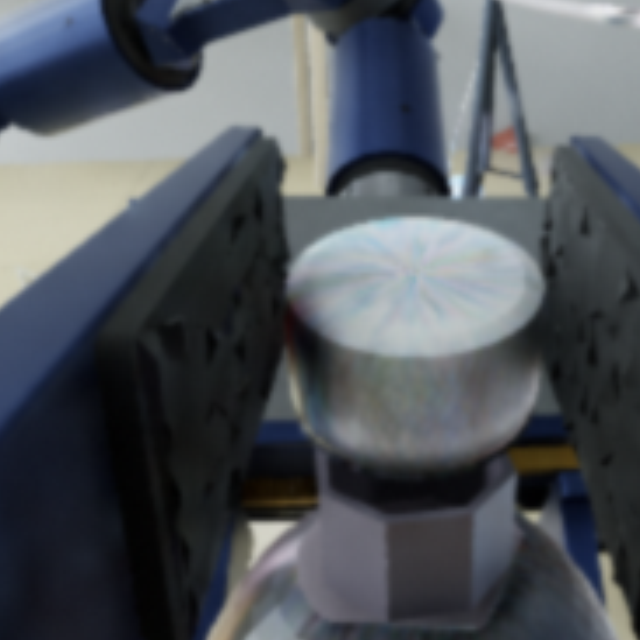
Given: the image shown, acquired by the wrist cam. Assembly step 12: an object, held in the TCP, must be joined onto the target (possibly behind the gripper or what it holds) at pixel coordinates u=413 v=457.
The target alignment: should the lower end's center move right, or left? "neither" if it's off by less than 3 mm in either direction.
neither
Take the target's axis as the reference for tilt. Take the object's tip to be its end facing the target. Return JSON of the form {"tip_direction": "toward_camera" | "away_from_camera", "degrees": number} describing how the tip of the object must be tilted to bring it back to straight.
{"tip_direction": "toward_camera", "degrees": 12}
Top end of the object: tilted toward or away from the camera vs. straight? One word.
toward
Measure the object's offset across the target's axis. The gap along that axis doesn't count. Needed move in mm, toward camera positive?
6 mm
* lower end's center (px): (414, 389)
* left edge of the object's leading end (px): (293, 389)
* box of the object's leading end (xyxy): [293, 319, 534, 480]
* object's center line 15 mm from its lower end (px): (414, 295)
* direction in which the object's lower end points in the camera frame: [-0.02, 0.81, 0.58]
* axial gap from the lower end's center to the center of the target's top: 7 mm
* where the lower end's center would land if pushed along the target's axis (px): (414, 433)
